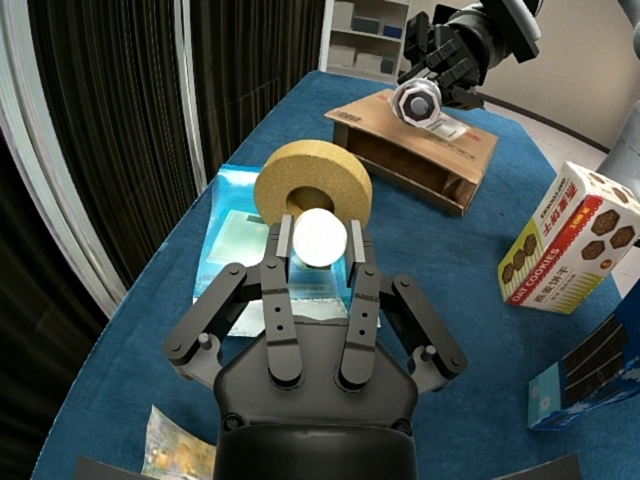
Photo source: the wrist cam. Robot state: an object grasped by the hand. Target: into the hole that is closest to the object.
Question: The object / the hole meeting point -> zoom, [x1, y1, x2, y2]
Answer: [250, 140, 400, 290]
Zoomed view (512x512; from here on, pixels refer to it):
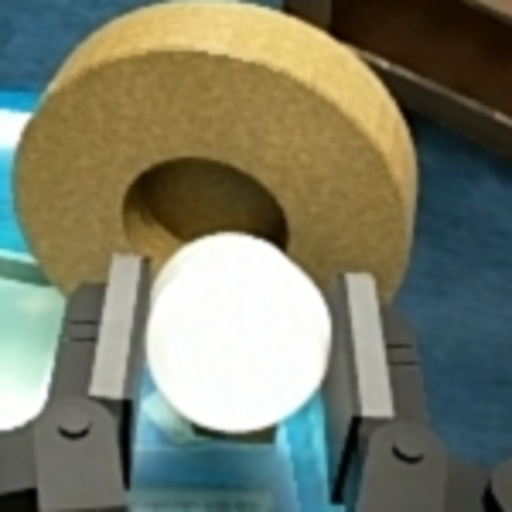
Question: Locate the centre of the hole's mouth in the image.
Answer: (204, 227)
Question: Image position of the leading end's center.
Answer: (227, 310)
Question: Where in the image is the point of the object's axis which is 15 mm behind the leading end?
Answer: (235, 332)
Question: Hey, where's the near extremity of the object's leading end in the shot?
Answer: (245, 234)
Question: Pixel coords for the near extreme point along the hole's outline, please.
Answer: (224, 162)
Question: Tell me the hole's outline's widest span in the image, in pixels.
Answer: 171
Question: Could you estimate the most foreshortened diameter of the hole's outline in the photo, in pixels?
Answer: 129
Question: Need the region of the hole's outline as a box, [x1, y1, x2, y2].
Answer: [122, 157, 289, 291]
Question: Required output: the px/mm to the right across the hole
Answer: 4.5
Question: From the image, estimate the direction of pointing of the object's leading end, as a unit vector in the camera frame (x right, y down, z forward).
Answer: [-0.10, -0.30, 0.95]
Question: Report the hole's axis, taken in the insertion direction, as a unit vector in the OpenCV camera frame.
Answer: [0.19, -0.69, 0.69]
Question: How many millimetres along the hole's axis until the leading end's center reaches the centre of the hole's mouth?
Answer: 31 mm
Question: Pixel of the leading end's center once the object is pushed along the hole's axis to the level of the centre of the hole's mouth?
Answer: (255, 214)
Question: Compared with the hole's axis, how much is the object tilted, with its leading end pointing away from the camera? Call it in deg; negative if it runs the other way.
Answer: 31
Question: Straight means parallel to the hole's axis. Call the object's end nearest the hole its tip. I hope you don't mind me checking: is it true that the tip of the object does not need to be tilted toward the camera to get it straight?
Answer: No
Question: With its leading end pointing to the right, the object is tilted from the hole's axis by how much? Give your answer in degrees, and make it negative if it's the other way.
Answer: -9
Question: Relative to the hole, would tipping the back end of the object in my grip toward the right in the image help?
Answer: No
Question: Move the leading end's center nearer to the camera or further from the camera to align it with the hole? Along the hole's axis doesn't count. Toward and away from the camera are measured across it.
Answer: Further
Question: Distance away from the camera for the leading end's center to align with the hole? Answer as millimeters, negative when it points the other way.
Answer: 8
